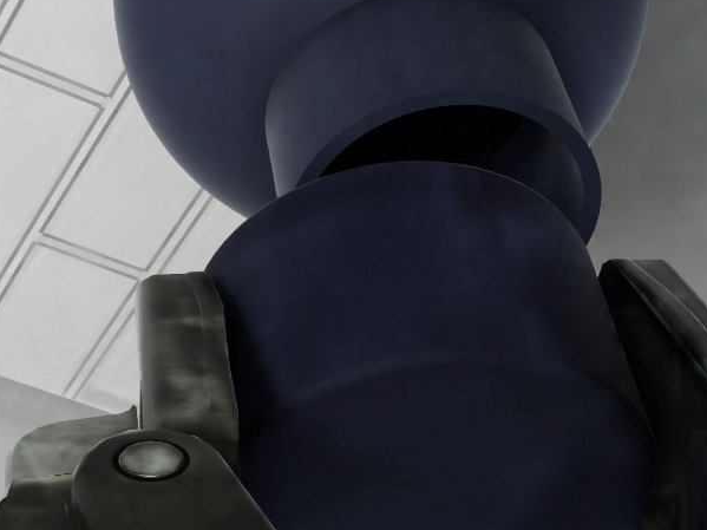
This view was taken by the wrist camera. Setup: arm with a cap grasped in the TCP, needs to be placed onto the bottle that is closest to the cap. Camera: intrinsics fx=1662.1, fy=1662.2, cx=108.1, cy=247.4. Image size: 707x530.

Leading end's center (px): (388, 312)
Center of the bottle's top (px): (442, 219)
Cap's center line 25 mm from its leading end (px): (428, 497)
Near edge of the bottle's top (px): (411, 96)
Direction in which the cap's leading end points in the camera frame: [-0.02, -0.67, 0.75]
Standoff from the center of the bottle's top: 18.9 mm
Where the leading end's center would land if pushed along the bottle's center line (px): (361, 200)
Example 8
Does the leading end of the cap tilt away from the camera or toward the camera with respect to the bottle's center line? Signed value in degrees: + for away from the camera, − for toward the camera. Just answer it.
-1
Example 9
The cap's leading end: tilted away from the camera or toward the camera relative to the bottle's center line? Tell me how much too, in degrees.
Toward, 1°
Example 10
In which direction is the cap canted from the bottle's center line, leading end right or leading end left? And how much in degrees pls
Right, 1°
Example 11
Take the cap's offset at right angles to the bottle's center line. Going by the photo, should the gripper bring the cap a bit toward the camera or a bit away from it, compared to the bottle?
A bit away from the camera, 6.0 mm.
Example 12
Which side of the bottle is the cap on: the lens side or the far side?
the lens side
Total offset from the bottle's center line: 10.2 mm
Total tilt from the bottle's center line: 1°
